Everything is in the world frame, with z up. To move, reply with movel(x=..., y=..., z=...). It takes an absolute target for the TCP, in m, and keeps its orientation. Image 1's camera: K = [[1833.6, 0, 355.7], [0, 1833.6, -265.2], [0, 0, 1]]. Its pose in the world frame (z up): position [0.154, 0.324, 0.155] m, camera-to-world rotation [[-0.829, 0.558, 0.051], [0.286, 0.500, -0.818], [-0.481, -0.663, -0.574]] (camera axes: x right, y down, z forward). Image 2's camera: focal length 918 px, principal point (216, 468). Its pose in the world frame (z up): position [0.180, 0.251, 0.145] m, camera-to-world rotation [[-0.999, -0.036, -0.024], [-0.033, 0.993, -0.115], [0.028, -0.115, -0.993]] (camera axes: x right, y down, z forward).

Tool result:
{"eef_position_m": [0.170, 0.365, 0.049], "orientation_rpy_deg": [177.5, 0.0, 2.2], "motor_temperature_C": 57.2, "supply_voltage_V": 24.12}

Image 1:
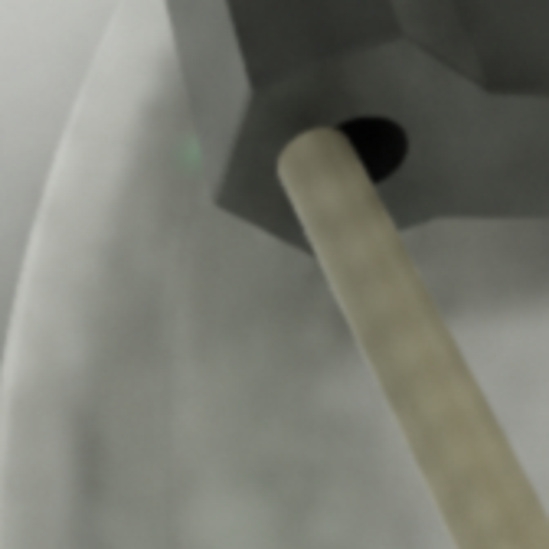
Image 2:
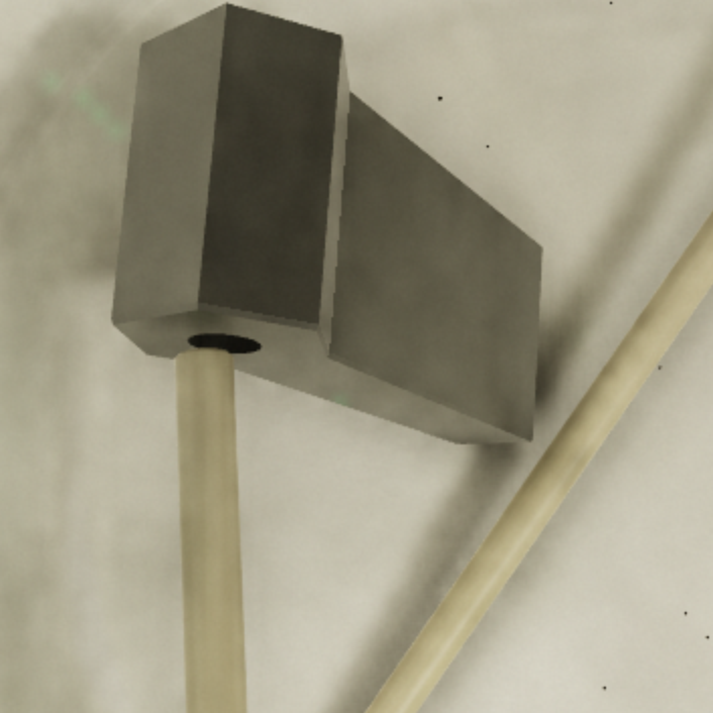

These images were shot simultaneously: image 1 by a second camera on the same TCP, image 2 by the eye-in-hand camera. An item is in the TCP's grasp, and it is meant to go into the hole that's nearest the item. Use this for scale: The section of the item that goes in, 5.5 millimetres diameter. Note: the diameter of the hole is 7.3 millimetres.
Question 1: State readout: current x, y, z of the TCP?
[0.170, 0.365, 0.049]
